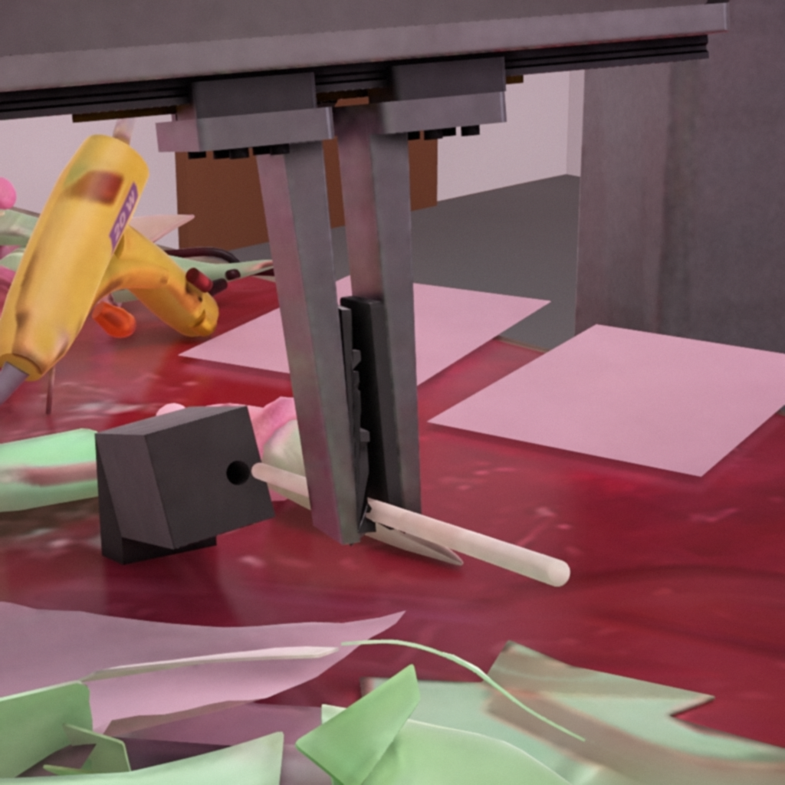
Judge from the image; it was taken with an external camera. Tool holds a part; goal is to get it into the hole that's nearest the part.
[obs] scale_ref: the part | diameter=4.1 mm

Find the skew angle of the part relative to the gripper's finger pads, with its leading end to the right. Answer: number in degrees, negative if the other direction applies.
0

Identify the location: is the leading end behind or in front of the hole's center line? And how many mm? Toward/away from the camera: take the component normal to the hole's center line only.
2 mm in front

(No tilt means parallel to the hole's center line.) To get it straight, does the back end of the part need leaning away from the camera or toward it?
Away from the camera

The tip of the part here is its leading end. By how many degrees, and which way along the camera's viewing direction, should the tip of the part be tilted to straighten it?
5° toward the camera

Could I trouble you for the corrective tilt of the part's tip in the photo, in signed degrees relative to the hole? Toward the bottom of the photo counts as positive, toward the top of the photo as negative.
+4°

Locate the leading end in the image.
(259, 470)

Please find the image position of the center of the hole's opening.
(238, 472)

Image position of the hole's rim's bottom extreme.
(236, 485)

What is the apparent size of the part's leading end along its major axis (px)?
16

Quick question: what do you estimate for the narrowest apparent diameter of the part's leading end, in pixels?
15

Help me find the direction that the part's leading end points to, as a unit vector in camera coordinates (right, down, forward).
[-0.35, -0.05, 0.94]

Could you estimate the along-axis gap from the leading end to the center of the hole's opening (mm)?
20

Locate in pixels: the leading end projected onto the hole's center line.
(264, 475)

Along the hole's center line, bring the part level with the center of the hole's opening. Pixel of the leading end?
(232, 468)

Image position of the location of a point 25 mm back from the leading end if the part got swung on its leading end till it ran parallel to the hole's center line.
(295, 473)
